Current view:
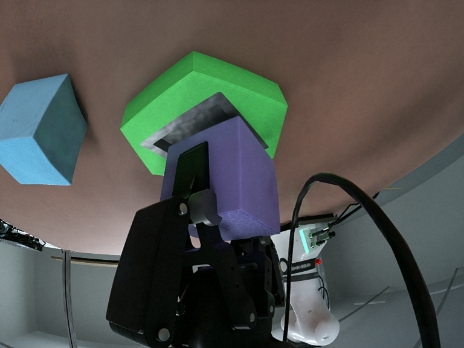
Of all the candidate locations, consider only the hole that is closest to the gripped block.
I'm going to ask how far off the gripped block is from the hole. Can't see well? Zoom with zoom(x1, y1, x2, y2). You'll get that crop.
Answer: zoom(140, 40, 360, 260)
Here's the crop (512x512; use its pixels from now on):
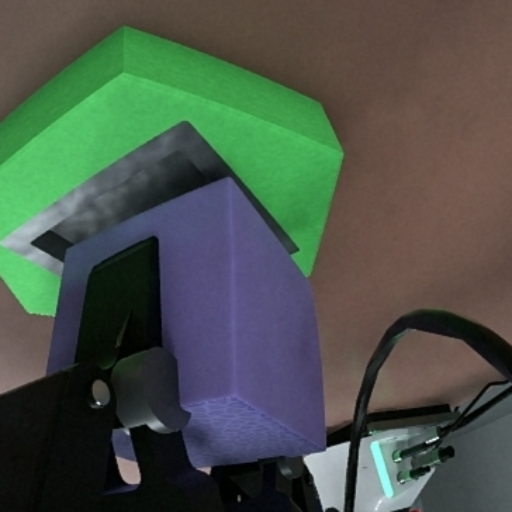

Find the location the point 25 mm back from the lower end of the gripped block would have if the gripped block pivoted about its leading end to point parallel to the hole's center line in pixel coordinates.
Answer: (203, 333)

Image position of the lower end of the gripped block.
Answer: (194, 265)

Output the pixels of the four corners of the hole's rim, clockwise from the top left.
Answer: (28, 242), (178, 148), (274, 249), (143, 307)

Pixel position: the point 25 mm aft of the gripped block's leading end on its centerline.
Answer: (192, 333)

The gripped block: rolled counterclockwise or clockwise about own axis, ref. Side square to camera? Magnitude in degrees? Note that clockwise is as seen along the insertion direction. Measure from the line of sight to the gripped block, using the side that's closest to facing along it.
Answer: 33° counterclockwise

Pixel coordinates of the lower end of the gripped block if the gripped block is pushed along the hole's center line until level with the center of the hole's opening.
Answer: (190, 234)

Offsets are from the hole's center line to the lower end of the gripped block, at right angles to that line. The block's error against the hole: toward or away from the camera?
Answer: Toward

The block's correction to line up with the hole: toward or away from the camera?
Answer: Away

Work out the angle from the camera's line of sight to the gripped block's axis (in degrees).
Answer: 55

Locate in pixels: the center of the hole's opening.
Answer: (156, 244)

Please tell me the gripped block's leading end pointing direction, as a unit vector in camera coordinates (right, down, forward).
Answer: [0.00, -0.87, 0.50]

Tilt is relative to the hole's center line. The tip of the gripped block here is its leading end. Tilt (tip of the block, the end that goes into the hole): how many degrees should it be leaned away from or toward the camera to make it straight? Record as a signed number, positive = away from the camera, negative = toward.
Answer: -2°

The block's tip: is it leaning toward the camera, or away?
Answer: away

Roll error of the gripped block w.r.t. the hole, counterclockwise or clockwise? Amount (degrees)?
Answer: 1° clockwise

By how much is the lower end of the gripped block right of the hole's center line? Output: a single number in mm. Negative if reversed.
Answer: 12.0

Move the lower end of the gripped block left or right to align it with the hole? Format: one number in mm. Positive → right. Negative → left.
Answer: -12.0

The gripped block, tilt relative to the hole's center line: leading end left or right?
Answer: Right

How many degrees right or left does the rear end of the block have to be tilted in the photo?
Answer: 8° right.
